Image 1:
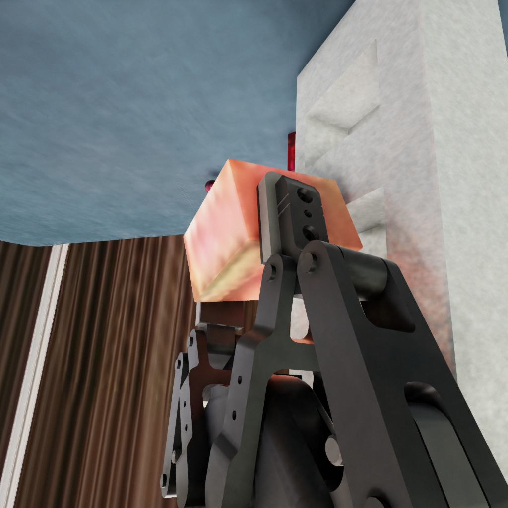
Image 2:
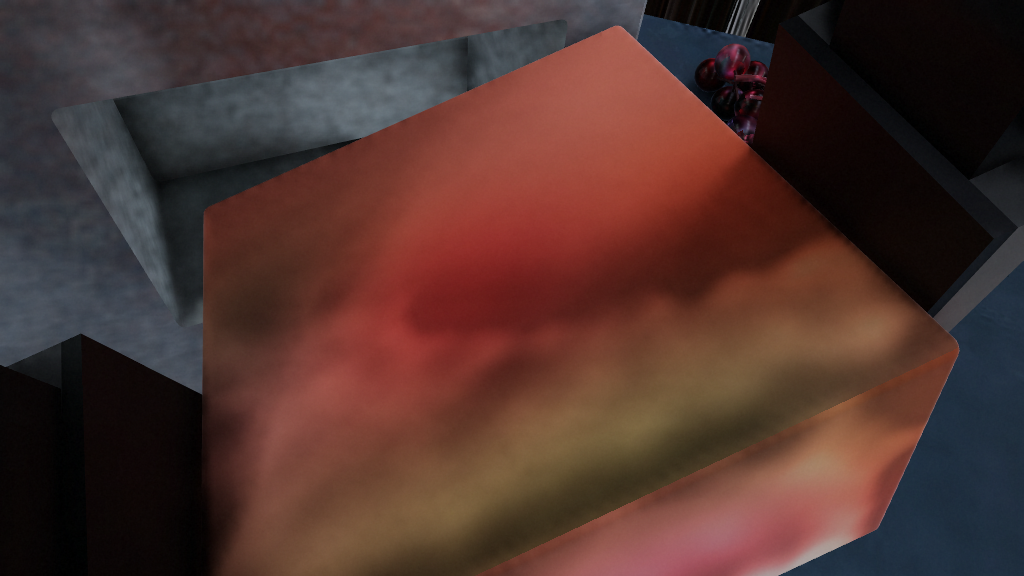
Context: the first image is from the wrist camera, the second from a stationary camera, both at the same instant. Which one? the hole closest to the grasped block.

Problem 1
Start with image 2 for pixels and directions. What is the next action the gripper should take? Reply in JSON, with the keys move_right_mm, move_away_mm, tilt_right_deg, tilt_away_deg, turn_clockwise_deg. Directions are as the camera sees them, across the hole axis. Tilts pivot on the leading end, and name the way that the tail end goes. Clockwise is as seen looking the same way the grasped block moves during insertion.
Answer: {"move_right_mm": -10.8, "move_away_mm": -7.2, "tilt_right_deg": 4, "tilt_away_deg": 11, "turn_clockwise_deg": 17}

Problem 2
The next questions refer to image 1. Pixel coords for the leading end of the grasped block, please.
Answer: x=311, y=244

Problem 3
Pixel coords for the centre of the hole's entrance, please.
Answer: x=337, y=248

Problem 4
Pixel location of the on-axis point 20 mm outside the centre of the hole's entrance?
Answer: x=301, y=241

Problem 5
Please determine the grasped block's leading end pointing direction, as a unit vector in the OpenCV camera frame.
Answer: [0.85, 0.02, 0.52]

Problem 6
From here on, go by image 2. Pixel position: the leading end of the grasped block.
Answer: x=457, y=213

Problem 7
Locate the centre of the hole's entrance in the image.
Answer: x=360, y=185

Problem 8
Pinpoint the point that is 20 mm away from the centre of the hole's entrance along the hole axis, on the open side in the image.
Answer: x=406, y=289

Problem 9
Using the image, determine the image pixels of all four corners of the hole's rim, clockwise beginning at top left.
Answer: x=45, y=110, x=569, y=17, x=536, y=226, x=180, y=329

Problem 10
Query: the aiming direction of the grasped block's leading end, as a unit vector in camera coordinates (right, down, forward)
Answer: [-0.31, -0.66, 0.68]

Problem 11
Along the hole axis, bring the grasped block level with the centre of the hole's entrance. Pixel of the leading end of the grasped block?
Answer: x=442, y=185

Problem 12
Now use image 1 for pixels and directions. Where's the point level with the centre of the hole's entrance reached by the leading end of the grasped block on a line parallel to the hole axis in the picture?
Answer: x=321, y=246

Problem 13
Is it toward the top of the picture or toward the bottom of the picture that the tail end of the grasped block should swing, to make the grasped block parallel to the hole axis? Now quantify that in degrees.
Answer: up, 6.5 deg

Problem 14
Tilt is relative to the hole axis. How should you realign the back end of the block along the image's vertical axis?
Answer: Tilt it up
